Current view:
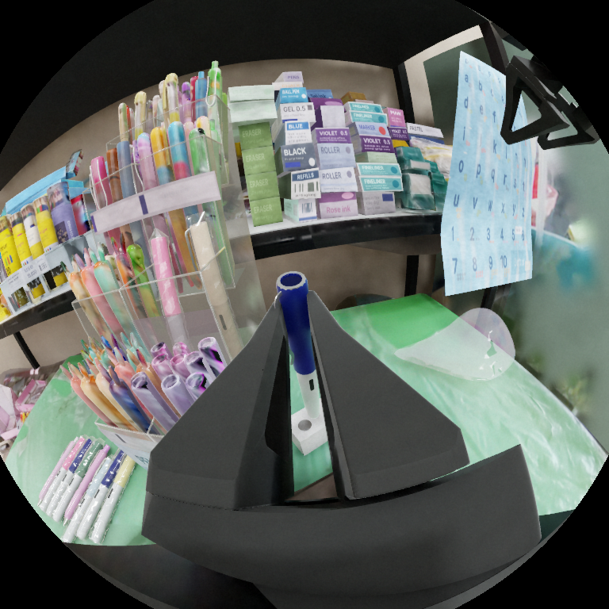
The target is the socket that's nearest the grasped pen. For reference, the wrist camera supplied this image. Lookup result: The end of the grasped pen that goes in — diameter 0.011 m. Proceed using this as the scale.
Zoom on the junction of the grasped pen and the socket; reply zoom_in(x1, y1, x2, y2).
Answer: zoom_in(260, 370, 360, 470)
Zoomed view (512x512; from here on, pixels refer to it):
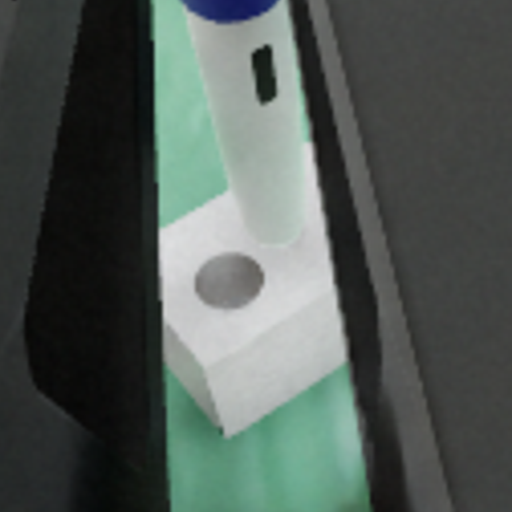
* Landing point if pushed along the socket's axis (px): [284, 277]
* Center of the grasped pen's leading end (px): [275, 225]
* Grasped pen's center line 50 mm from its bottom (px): [252, 93]
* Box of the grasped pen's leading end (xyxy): [247, 200, 303, 251]
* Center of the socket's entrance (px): [229, 281]
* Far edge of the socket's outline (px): [223, 253]
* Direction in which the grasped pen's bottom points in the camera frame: [0.09, 0.73, 0.68]
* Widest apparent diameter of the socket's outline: 70 px
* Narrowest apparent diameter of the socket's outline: 57 px
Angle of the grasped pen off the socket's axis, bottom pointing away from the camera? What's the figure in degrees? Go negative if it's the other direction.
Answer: 14
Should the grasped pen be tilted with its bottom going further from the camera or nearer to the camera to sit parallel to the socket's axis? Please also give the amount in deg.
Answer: Nearer, 14°
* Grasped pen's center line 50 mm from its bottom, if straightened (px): [240, 22]
